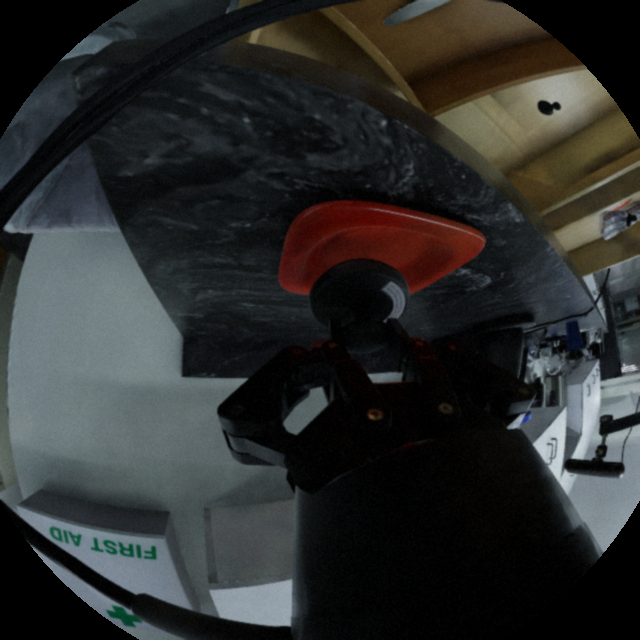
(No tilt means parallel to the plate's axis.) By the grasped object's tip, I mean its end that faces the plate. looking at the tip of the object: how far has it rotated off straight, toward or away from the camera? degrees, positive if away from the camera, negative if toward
+24.6°
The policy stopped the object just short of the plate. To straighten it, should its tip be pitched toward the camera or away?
Its tip should be pitched toward the camera.
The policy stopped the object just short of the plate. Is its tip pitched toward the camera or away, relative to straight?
Its tip is pitched away from the camera.
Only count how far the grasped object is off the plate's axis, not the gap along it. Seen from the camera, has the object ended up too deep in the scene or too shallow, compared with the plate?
Too shallow
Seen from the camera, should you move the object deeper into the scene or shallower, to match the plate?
Deeper
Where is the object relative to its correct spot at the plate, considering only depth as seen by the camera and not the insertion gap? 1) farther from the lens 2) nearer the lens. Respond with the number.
2
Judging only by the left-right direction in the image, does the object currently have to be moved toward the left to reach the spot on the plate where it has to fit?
No
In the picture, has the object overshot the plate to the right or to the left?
It has overshot to the left.
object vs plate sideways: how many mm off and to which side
15 mm, left
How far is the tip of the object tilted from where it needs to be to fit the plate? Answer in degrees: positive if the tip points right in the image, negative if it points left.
-3.5°
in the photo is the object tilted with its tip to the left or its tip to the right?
left
